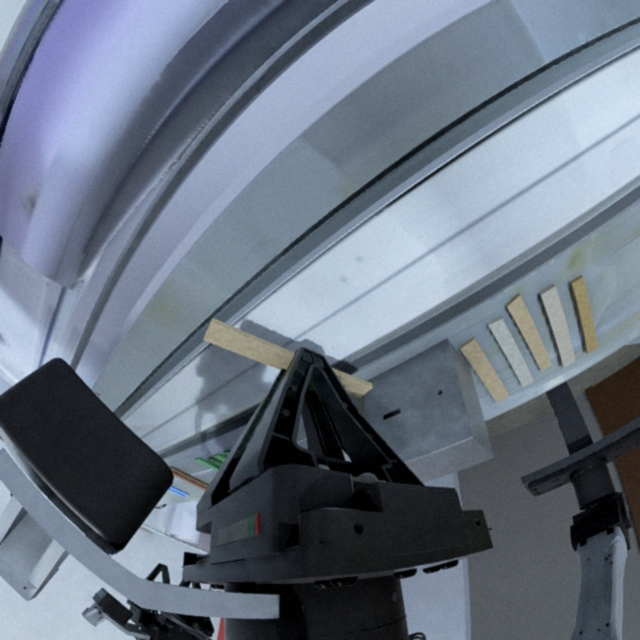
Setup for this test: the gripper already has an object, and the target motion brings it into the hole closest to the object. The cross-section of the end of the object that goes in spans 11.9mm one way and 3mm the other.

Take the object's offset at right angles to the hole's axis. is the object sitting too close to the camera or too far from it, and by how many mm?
too close to the camera, 8 mm
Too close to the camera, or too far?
Too close.
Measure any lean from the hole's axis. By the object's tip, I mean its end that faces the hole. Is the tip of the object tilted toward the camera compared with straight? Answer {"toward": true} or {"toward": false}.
{"toward": true}
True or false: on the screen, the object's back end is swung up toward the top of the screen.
False
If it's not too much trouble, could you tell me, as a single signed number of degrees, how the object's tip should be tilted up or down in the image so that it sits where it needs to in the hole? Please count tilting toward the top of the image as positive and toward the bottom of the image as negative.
-15°
